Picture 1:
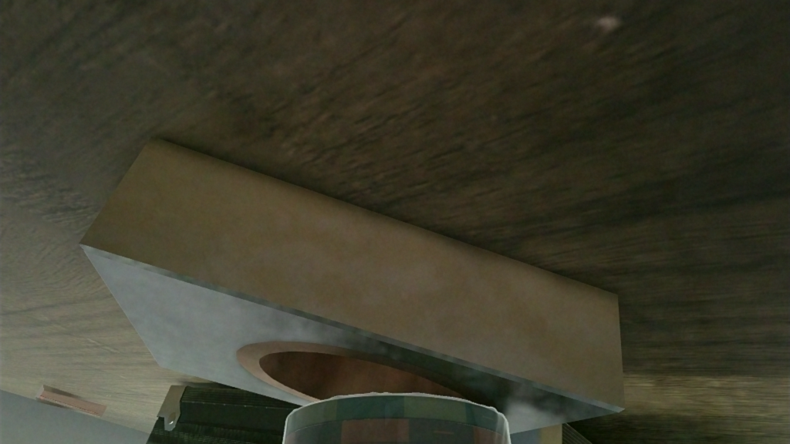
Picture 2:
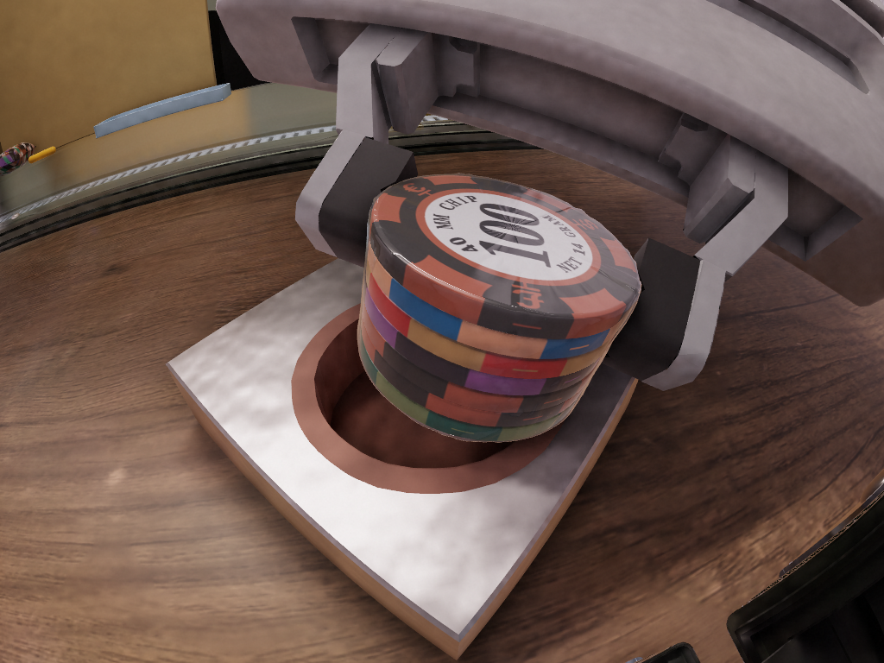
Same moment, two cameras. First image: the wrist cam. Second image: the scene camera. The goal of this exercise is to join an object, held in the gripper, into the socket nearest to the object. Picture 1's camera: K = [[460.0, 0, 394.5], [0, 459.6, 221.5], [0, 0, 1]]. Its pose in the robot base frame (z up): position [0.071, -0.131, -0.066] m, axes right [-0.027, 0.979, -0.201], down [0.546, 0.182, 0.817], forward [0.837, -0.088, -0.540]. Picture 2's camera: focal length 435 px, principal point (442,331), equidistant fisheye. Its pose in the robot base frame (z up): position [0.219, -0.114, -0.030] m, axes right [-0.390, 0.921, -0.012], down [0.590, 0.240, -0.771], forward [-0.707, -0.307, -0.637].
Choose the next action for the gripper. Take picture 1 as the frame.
Tilt the object's rear end 10.7° to the left and 3.8° further from the camera, pivoting on its leading end. Shift the object 7.0 mm to the left and 3.0 mm further from the camera. Then push it straight in.
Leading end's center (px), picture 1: (396,421)
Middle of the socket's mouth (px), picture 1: (366,392)
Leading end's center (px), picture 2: (473,350)
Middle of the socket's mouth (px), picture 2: (431,367)
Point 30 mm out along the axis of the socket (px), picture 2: (425,218)
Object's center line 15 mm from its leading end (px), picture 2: (495,281)
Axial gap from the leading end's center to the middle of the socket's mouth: 4.6 mm
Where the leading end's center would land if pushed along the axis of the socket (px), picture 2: (472,368)
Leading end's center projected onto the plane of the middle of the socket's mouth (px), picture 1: (401,396)
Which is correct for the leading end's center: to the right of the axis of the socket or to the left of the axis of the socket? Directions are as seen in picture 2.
Right
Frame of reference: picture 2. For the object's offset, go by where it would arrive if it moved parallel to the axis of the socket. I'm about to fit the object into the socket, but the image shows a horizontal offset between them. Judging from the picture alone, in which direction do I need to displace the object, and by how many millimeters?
Left, 7.7 mm.
